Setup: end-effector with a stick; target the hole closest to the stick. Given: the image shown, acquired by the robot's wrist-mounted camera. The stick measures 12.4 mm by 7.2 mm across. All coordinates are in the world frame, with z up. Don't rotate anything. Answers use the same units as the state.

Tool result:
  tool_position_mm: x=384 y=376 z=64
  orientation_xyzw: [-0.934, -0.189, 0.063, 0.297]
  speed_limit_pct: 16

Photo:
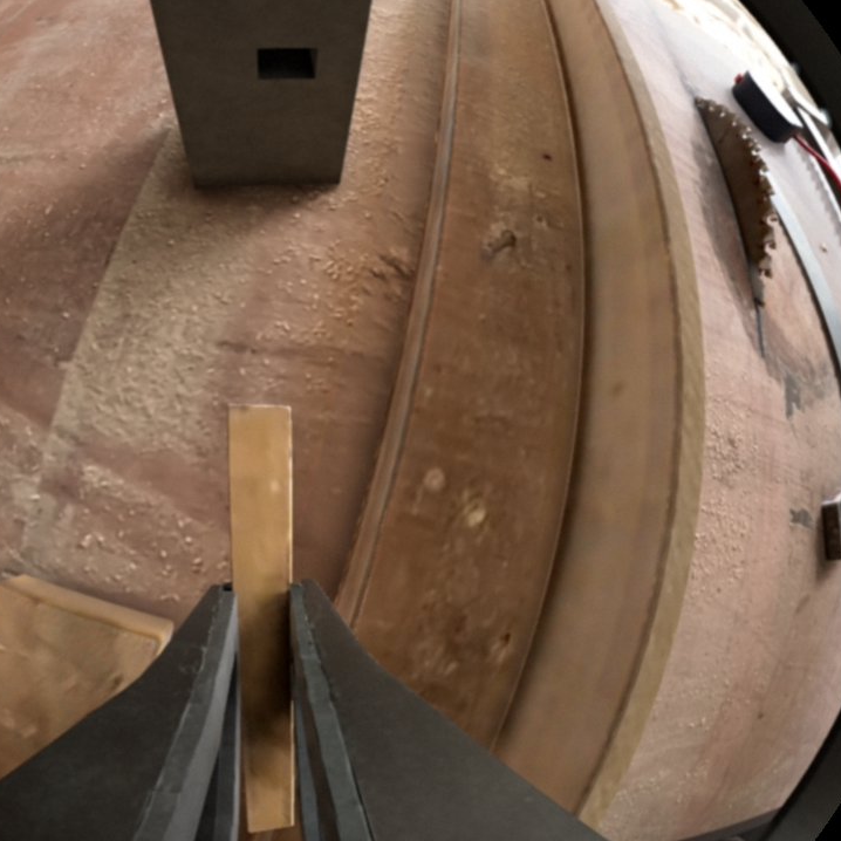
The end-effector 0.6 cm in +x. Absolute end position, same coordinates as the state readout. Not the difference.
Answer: x=390 y=376 z=64
